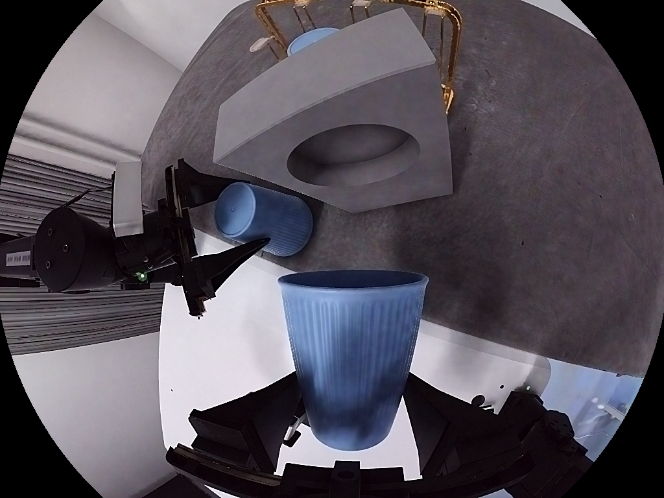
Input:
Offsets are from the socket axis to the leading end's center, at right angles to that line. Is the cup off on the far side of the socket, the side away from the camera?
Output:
No
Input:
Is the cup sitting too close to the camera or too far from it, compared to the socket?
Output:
Too close
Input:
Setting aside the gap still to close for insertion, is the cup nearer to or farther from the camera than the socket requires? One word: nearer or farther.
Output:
nearer
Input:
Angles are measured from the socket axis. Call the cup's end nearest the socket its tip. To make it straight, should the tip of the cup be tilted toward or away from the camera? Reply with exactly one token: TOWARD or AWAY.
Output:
AWAY
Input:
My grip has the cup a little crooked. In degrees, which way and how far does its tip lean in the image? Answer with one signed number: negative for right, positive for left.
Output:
-6°
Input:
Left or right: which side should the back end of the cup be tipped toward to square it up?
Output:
Right
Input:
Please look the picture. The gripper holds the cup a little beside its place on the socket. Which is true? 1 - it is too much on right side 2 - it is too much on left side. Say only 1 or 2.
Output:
2
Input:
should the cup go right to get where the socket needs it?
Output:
yes
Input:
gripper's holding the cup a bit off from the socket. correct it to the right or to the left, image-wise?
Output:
to the right
